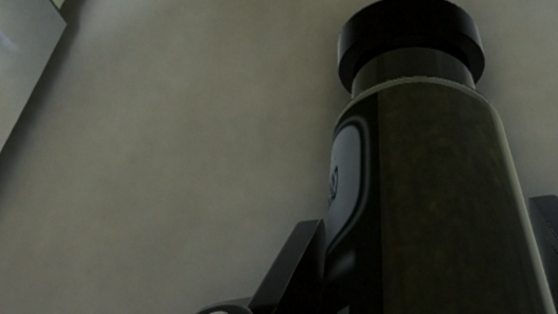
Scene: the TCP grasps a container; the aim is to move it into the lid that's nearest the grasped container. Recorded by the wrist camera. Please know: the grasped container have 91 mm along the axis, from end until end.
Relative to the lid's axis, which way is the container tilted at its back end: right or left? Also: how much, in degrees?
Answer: 1° left
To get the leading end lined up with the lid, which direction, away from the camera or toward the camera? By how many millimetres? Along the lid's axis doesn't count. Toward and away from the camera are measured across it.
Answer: 3.1 mm away
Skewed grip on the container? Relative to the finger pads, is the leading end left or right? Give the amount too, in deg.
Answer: 1° right
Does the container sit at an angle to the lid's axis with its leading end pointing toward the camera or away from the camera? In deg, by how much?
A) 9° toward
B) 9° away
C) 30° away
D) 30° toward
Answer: B
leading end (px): (412, 91)
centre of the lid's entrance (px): (411, 72)
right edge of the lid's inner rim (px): (470, 66)
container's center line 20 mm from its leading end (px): (419, 155)
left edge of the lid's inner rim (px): (353, 77)
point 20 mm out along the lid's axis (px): (419, 136)
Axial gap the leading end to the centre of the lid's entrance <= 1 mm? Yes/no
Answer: no
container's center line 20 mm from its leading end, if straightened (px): (421, 162)
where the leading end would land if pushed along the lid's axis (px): (409, 66)
